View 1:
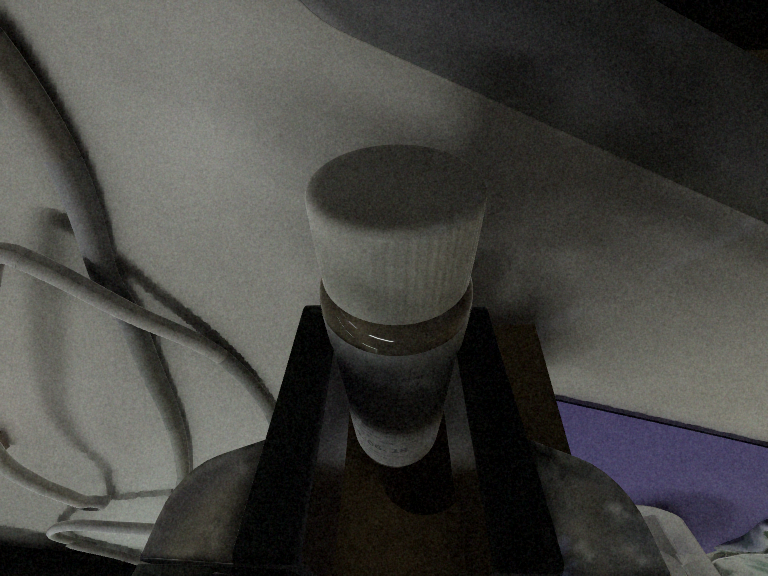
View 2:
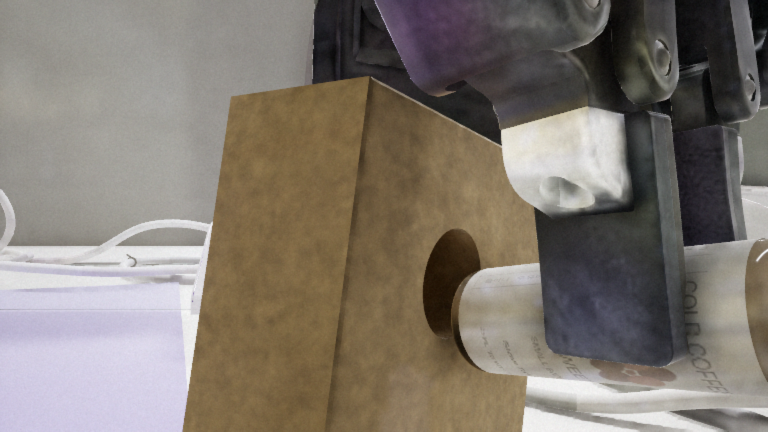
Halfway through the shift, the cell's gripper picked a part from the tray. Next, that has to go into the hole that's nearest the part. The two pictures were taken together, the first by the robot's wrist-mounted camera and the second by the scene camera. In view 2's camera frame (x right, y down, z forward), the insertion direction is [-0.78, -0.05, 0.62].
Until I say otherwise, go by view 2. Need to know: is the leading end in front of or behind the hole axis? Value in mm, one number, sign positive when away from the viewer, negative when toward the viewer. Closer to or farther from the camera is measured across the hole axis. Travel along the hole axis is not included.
8.7
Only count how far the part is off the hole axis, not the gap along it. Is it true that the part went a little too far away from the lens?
Yes
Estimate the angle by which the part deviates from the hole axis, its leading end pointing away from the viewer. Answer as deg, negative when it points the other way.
16
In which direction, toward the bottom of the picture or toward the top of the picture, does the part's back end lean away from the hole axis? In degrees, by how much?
9° up
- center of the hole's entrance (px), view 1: (423, 460)
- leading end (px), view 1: (396, 424)
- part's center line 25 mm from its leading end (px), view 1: (396, 386)
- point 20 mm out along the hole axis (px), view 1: (408, 419)
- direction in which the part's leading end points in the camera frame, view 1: [0.03, 0.68, 0.73]
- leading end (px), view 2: (482, 319)
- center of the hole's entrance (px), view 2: (454, 283)
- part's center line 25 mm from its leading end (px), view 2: (576, 318)
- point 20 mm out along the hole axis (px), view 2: (537, 296)
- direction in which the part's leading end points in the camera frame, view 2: [-0.61, 0.16, 0.78]
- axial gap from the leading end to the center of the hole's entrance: 4.0 mm
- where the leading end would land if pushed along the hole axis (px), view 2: (467, 317)
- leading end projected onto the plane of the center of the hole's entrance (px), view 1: (399, 432)
